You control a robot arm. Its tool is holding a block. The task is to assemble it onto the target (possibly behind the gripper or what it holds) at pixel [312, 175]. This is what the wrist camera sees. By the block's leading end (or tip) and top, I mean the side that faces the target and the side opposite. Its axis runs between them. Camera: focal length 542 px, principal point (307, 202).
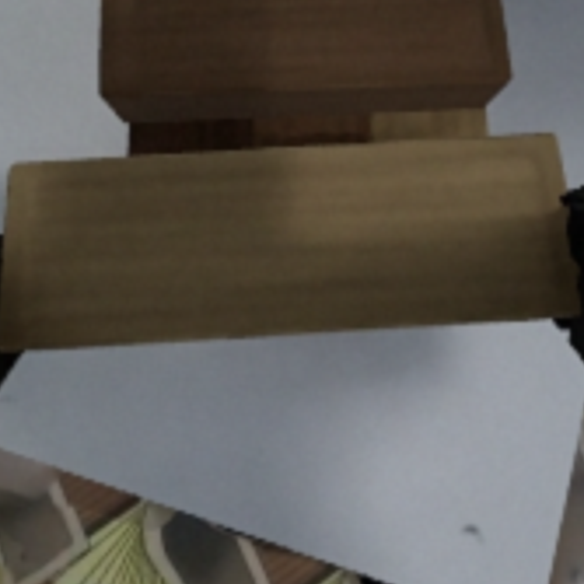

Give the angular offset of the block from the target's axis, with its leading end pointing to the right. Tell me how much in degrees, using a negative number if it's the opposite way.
2.0

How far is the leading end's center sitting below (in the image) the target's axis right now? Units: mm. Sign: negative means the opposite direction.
15.9

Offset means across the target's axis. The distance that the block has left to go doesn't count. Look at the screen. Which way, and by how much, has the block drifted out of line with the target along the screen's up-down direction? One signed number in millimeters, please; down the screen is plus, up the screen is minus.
+15.9 mm

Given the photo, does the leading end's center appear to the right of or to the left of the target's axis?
Left

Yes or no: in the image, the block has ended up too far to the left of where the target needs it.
Yes

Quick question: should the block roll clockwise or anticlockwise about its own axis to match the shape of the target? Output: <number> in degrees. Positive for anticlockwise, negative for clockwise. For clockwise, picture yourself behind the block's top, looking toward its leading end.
-0.7

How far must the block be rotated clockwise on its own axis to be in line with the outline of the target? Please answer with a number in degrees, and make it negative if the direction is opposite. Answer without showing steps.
0.7

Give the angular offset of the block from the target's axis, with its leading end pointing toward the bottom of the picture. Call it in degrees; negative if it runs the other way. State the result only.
3.5

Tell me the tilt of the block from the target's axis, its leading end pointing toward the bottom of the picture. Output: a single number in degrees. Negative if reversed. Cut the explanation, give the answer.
3.5
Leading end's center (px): (292, 254)
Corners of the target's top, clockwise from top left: (247, 116), (370, 113), (379, 237), (251, 242)
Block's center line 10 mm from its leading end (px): (290, 240)
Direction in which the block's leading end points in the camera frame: [0.00, 0.26, 0.97]
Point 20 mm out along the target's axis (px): (318, 141)

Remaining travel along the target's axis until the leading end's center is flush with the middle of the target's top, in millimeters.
Hard to tell from nearly end-on: about 11 to 22 mm. A side view would help.
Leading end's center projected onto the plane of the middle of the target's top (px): (291, 265)
